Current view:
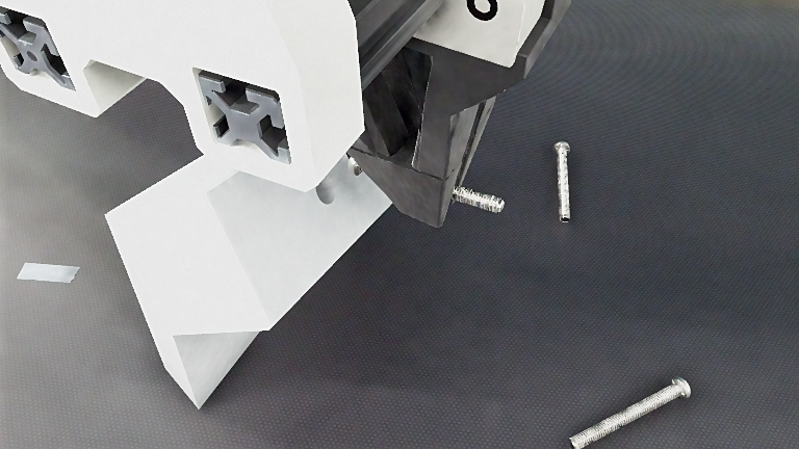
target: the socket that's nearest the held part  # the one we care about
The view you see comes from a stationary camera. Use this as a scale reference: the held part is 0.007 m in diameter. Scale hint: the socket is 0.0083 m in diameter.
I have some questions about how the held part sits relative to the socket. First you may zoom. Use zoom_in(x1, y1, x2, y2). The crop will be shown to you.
zoom_in(280, 80, 420, 220)
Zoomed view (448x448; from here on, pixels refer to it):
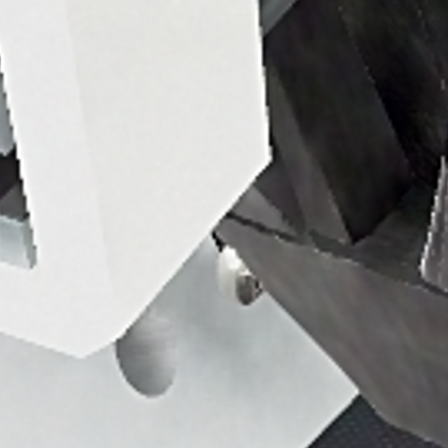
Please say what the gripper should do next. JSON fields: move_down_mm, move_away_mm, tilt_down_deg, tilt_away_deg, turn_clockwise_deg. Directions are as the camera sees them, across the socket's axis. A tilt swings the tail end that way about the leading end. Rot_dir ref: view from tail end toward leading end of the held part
{"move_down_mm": 6.0, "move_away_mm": -6.7, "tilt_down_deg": -26, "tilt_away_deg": -8, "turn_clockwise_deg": 0}
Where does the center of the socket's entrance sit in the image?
(146, 347)
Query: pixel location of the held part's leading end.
(228, 257)
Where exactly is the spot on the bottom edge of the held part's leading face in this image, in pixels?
(220, 297)
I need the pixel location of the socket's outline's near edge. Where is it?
(115, 354)
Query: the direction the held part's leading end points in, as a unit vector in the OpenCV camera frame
[-0.90, -0.30, 0.32]
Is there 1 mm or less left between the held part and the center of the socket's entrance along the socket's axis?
No
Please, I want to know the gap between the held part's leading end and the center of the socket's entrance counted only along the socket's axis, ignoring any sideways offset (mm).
5.3
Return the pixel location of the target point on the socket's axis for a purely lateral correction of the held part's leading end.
(197, 337)
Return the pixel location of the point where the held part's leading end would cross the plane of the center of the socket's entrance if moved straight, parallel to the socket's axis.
(178, 267)
